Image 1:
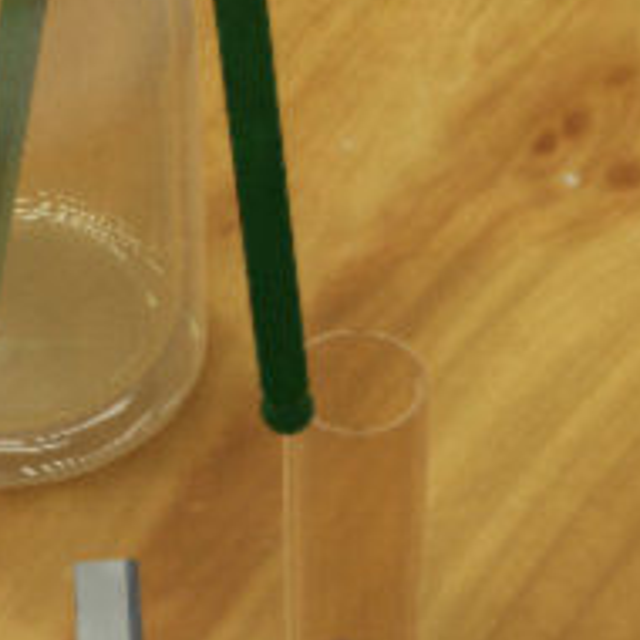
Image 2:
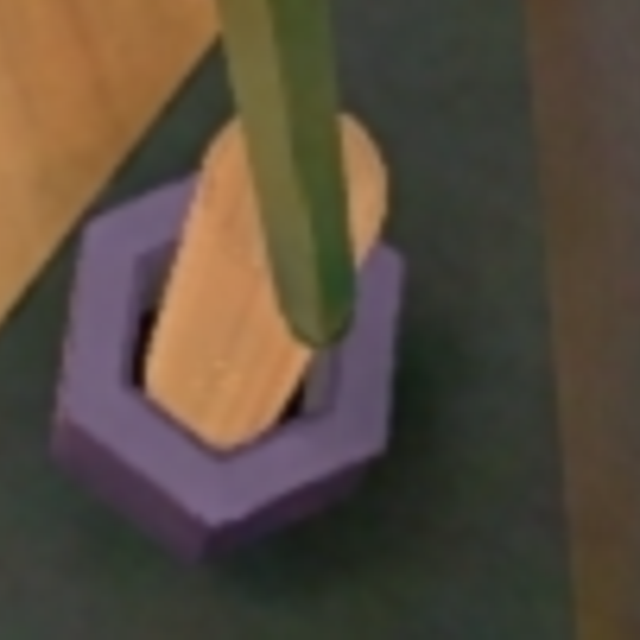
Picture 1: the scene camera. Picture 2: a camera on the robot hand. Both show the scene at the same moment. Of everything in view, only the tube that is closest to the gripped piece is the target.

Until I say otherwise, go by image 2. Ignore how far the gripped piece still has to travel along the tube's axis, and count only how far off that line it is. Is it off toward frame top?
No
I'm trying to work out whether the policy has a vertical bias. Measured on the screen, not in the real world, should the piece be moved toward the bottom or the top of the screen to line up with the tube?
Top
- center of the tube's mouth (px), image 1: (357,381)
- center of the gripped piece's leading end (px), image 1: (289,428)
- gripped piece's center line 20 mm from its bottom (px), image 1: (268,243)
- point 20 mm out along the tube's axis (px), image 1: (360,213)
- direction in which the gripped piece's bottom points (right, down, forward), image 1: [0.08, 0.76, 0.65]
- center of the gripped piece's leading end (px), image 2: (320,320)
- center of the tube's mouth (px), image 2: (294,189)
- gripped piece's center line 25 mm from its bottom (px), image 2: (309,244)
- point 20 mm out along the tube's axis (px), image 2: (322,121)
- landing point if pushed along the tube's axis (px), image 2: (317,325)
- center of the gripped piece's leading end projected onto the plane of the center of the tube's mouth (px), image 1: (289,444)
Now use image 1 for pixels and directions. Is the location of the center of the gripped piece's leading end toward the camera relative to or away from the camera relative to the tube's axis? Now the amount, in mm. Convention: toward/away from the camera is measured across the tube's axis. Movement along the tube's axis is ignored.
toward, 7.1 mm
